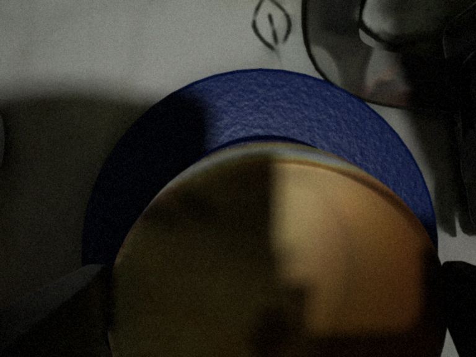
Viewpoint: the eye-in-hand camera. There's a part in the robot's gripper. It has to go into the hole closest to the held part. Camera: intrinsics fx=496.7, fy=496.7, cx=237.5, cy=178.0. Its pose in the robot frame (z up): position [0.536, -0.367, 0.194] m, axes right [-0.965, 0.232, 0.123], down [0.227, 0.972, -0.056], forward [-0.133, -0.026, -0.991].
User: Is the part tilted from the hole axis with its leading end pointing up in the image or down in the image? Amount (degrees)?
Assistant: up, 13°

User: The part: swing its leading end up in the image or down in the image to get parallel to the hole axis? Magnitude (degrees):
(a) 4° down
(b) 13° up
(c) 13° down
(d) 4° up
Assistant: c

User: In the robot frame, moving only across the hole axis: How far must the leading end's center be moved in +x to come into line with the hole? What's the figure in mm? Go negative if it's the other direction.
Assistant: -4.2

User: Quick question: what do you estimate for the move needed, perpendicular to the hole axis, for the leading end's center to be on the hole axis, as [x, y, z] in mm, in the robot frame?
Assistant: [-4.2, -1.3, 0.0]

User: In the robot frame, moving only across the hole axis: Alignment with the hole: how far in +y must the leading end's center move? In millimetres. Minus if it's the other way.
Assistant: -1.3

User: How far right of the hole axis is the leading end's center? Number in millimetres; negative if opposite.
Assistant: -3.7

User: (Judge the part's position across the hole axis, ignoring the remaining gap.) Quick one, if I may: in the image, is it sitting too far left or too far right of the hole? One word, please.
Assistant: left

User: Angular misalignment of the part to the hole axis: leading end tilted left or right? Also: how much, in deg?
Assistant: right, 7°

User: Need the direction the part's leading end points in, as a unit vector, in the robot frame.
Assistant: [-0.18, -0.19, -0.97]

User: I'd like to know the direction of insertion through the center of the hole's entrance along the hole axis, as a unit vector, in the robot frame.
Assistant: [0.00, 0.00, -1.00]

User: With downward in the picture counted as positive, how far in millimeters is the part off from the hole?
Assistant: +2.2 mm

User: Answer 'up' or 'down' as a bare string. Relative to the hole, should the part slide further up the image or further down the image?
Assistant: up

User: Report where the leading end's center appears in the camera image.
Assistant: [267, 260]

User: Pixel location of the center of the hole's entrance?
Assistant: [268, 246]

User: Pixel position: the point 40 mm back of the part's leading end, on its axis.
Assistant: [277, 326]

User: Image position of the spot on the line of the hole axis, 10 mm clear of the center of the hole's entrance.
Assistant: [274, 249]

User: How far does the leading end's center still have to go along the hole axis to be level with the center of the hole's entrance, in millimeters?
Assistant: Unclear when looking along the axis: about 12 to 29 mm. A look from the side would help.

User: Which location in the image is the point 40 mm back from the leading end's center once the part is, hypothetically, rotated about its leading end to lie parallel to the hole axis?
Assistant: [303, 281]

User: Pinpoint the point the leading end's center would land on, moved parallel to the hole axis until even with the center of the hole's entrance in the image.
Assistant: [256, 254]

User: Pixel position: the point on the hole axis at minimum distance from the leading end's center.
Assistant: [280, 252]
